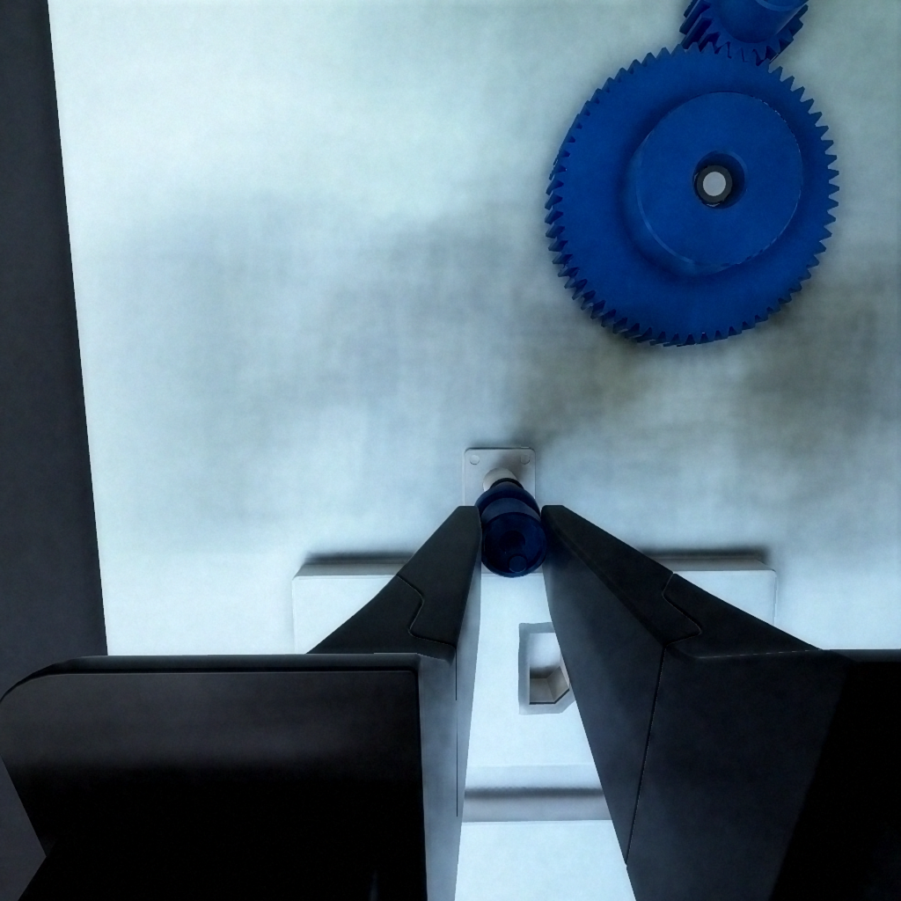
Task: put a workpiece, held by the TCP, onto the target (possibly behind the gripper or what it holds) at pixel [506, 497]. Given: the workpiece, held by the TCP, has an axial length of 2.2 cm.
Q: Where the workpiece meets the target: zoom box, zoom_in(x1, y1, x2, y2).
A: zoom_in(420, 470, 570, 620)
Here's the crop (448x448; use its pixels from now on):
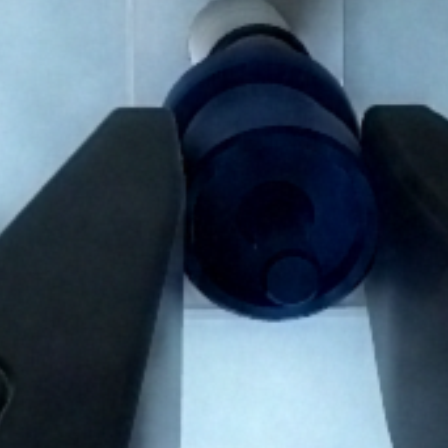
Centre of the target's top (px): (259, 81)
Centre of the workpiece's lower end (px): (255, 138)
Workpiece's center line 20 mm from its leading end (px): (287, 262)
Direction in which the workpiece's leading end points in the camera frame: [0.00, -0.26, 0.97]
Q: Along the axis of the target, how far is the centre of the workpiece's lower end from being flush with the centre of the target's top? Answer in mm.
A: Unclear when looking along the axis: about 0 to 5 mm. A look from the side would settle it.
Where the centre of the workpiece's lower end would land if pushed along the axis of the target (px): (252, 132)
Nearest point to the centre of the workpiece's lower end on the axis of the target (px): (262, 86)
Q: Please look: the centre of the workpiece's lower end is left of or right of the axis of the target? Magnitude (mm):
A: Left, 0.5 mm
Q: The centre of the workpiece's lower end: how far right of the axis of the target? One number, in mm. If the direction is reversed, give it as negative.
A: -0.5
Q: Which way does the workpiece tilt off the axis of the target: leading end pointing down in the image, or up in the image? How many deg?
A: Up, 8°
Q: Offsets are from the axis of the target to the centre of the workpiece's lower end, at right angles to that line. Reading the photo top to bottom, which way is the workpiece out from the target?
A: Toward the bottom
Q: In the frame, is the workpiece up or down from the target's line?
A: It's down from the line in the frame.
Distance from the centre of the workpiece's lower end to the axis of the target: 3.9 mm
